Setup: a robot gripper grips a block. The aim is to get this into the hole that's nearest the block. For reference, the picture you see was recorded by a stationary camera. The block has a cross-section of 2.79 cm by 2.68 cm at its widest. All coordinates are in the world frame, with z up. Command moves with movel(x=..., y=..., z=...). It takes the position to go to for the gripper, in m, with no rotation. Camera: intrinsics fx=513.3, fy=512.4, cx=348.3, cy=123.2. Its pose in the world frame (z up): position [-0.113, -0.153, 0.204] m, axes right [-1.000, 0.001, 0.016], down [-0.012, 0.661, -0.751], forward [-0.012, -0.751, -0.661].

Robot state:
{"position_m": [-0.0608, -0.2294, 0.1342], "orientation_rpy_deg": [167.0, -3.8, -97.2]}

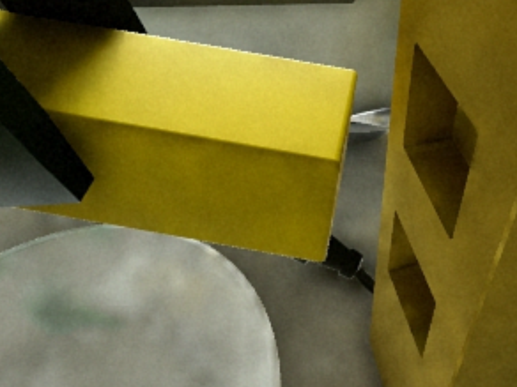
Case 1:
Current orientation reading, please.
[167.0, -3.8, -97.2]
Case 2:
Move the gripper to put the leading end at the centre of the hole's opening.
movel(x=-0.0789, y=-0.2346, z=0.1363)
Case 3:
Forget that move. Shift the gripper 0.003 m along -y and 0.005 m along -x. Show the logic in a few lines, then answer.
Now at [-0.0608, -0.2294, 0.1342]
Move by [-0.0050, -0.0030, 0.0000]
x: -0.0608 - 0.0050 = -0.0658
y: -0.2294 - 0.0030 = -0.2324
z: 0.1342 + 0.0000 = 0.1342
Final answer: movel(x=-0.0658, y=-0.2324, z=0.1342)
